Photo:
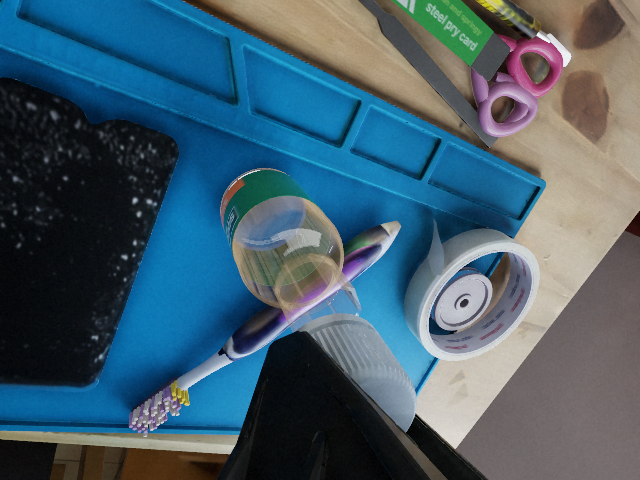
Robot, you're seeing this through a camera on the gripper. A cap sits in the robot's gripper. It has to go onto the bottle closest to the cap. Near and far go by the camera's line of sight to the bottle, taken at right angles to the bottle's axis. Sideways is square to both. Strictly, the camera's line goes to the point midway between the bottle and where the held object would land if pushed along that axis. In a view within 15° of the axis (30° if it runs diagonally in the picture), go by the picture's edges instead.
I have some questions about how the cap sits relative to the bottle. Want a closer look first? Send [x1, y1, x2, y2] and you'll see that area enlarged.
[190, 230, 410, 450]
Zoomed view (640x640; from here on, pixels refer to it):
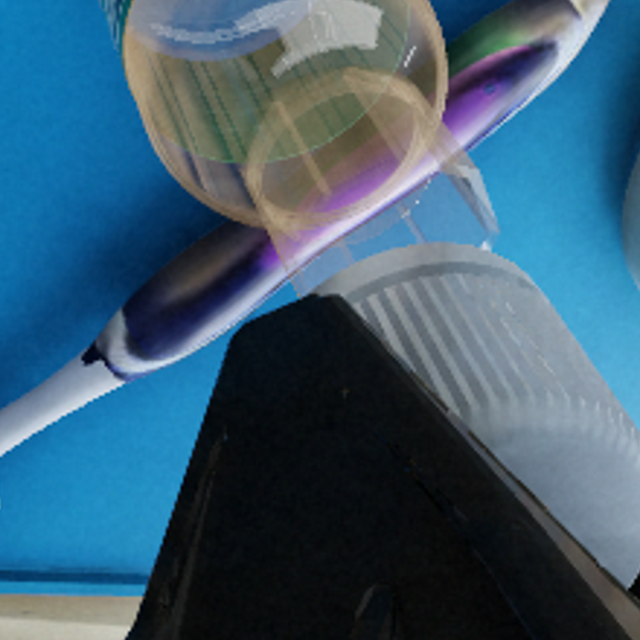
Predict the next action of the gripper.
Tilt the cap's back end 3° farther from the camera, pivoting on its leading end. Move the cap 6 mm right and 5 mm farther from the camera. Then slide it straight on.
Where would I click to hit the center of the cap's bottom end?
x=404, y=379
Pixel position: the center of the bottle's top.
x=395, y=249
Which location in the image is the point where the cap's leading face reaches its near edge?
x=341, y=269
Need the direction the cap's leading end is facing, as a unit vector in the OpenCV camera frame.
[-0.31, -0.41, 0.86]
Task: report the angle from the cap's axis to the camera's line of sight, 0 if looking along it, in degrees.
45°
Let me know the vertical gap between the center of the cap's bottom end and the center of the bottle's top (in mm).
22 mm
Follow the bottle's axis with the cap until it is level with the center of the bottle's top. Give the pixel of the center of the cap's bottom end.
x=334, y=244
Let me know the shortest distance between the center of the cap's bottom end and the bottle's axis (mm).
8 mm
